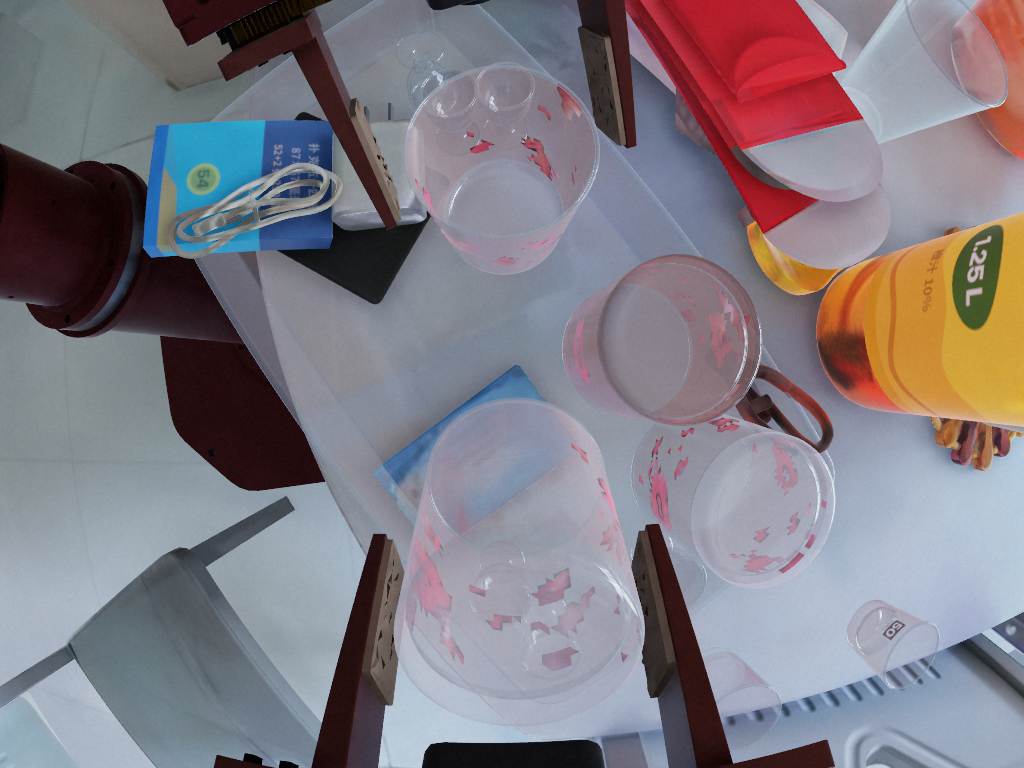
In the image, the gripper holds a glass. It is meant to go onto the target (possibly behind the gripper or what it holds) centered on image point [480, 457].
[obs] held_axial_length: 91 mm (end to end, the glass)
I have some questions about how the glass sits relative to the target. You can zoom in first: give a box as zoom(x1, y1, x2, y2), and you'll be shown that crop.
zoom(340, 220, 850, 730)
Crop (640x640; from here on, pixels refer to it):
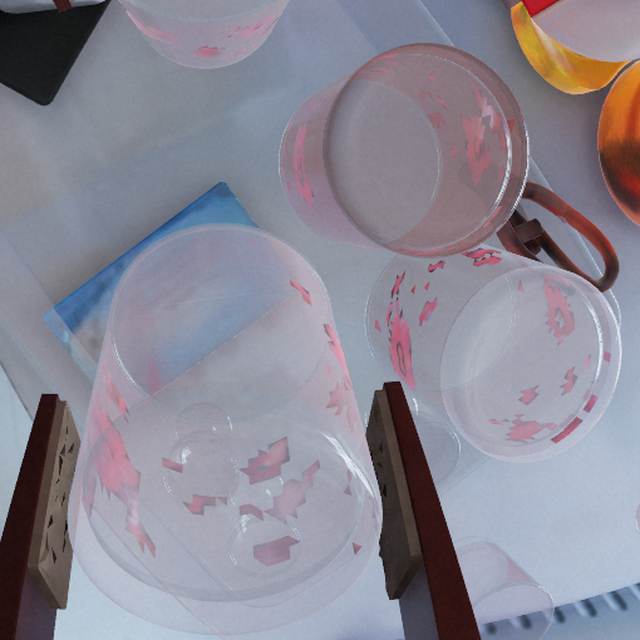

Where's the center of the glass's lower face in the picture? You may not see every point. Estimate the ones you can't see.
[220, 329]

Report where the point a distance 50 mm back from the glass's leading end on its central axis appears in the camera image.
[223, 424]

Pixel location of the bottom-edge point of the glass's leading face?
[220, 422]

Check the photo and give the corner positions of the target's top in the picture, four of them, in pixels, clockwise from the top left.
[51, 307], [223, 178], [304, 287], [132, 411]

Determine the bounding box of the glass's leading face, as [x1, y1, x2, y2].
[108, 222, 331, 421]

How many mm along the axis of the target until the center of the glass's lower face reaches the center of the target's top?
Can't tell exactly when looking along the axis: roughly 47 to 74 mm. A look from the side would settle it.

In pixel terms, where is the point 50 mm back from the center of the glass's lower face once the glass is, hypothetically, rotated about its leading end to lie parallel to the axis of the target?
[223, 374]

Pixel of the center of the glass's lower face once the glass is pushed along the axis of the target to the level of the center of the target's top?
[219, 297]

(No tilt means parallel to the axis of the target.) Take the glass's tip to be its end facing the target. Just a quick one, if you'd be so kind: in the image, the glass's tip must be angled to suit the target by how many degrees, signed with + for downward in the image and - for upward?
+15°

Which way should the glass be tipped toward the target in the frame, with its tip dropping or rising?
dropping
